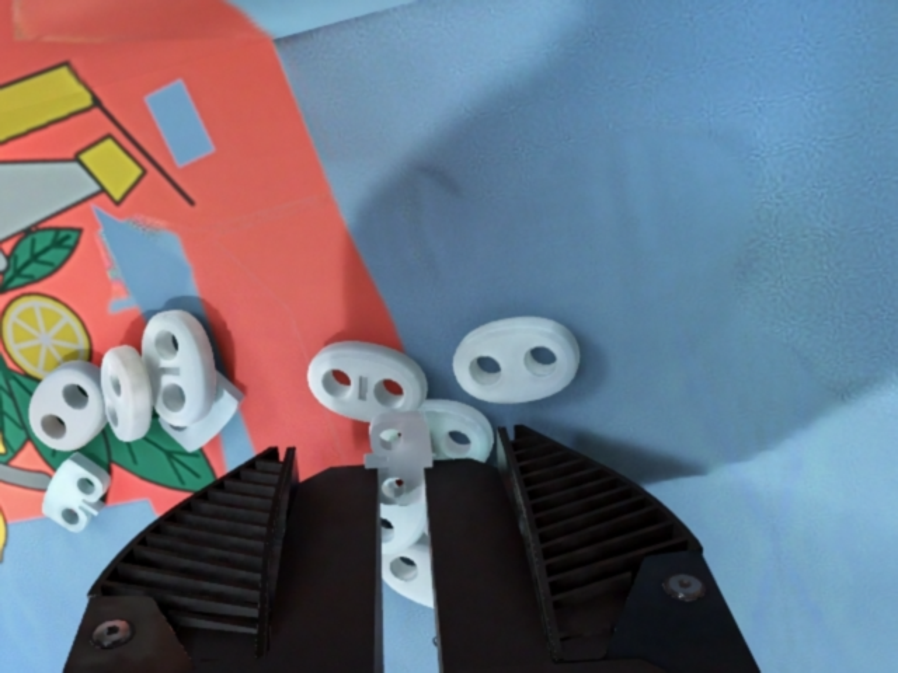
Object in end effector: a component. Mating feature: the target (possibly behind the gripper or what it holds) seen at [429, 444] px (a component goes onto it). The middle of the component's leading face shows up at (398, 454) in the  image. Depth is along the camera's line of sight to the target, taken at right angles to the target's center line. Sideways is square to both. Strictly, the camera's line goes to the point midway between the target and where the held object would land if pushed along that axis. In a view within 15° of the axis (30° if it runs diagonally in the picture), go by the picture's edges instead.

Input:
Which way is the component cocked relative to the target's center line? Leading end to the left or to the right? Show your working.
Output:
Leading end at (398, 454)
10 mm back along its center line: (399, 484)
If it were straight, that would be at (381, 483)
The difference has a component of 16.5 px to the right
At about 5.73 px/mm, that's 16.5 / 5.73 = 2.9 mm
Its tail end leans asin(2.9 / 10) = 17° that way, so its leading end points to the left
So: Left
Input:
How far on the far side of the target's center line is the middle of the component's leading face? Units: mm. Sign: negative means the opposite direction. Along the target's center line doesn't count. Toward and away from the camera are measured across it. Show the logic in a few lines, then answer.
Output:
Leading end at (398, 454), target at (429, 444)
Gap along the axis ≈ 4.5 mm
Pushed straight on, it lands at (405, 442)
Its miss has a component of 9.6 px further from the camera
Scale that way ≈ 4.46 px/mm
Offset = 9.6 / 4.46 = 2.2 mm
So: +2.2
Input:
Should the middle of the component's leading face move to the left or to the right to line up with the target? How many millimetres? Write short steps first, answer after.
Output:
Leading end at (398, 454), target at (429, 444)
Gap along the axis ≈ 4.5 mm
Pushed straight on, it lands at (405, 442)
Its miss has a component of 22.9 px to the left
Scale that way ≈ 5.34 px/mm
Offset = 22.9 / 5.34 = 4.3 mm
So: 4.3 mm right
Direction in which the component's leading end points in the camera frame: [-0.07, -0.42, 0.91]
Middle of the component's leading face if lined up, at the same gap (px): (423, 457)
